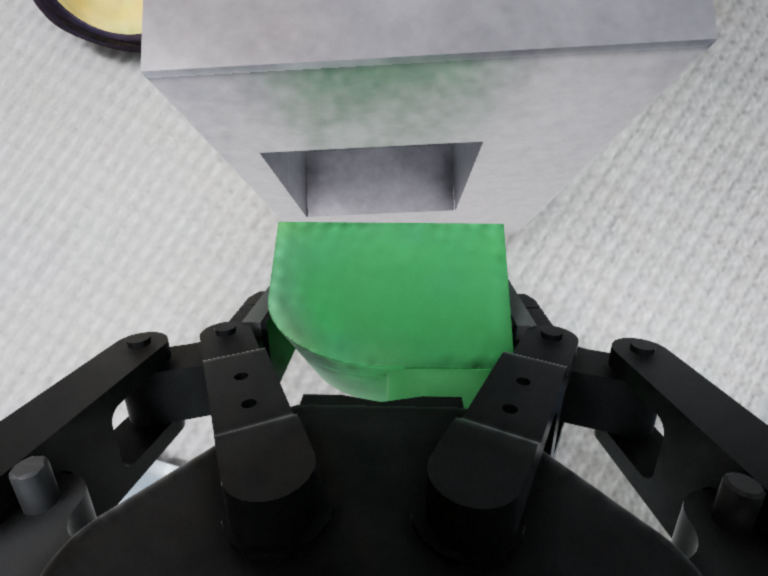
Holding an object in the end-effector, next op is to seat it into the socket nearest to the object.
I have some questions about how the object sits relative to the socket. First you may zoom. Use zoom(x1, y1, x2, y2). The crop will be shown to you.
zoom(130, 70, 590, 530)
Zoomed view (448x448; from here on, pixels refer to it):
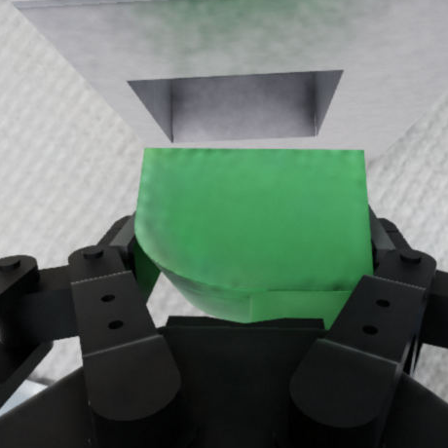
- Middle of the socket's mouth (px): (240, 114)
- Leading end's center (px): (255, 194)
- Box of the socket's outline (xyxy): [126, 69, 344, 143]
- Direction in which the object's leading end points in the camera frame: [0.03, -0.93, 0.37]
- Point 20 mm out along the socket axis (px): (242, 168)
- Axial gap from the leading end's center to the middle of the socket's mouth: 29.7 mm
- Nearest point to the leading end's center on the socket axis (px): (242, 195)
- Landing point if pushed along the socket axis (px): (252, 112)
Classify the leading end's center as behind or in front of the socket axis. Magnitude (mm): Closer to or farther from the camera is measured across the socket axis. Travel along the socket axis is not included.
In front, 1.0 mm
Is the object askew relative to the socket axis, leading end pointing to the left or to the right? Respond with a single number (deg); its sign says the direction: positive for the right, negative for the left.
+4
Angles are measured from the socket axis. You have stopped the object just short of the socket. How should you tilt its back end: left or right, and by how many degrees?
Right, 4°
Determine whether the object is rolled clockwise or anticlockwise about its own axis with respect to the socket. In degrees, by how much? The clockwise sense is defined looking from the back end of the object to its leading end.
0°
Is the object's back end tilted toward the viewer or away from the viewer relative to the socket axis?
Toward
